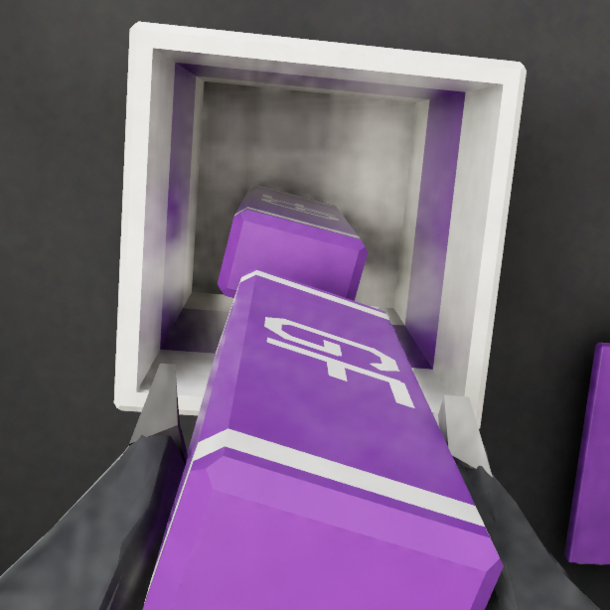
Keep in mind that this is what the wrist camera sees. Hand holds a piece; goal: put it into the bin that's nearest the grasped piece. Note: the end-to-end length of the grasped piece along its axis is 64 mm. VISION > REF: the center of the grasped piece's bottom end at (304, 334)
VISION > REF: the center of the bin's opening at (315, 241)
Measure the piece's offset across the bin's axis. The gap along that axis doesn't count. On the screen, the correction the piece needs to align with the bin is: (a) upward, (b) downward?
(a) upward
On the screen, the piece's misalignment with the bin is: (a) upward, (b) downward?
(b) downward
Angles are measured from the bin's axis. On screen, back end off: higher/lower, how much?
Lower, 1.8°
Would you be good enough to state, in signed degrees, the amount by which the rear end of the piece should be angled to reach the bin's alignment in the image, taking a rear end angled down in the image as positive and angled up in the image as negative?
-1.8°
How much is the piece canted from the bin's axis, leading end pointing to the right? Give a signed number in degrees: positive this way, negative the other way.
+0.5
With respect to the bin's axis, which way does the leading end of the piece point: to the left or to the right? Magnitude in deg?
0.5° right
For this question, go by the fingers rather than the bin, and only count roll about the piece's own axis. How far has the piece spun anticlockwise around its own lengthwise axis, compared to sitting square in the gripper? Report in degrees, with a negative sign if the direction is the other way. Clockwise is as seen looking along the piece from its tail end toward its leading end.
-14.1
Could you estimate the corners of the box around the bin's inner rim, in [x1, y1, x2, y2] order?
[135, 47, 504, 415]
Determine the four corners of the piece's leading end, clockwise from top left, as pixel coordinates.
(246, 261), (394, 312), (360, 403), (214, 356)
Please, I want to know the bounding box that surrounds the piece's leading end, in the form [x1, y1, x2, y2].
[214, 261, 394, 403]
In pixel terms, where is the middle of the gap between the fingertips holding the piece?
(302, 514)
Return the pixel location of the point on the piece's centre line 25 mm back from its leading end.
(309, 396)
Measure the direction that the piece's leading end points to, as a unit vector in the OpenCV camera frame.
[-0.07, -0.24, 0.97]
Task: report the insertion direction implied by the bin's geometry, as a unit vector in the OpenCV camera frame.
[-0.07, -0.21, 0.97]
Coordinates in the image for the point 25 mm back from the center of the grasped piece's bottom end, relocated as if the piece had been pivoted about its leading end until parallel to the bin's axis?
(311, 388)
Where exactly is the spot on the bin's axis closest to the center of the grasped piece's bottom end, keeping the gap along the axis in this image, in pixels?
(317, 244)
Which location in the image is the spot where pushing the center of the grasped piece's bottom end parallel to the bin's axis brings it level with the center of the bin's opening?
(303, 328)
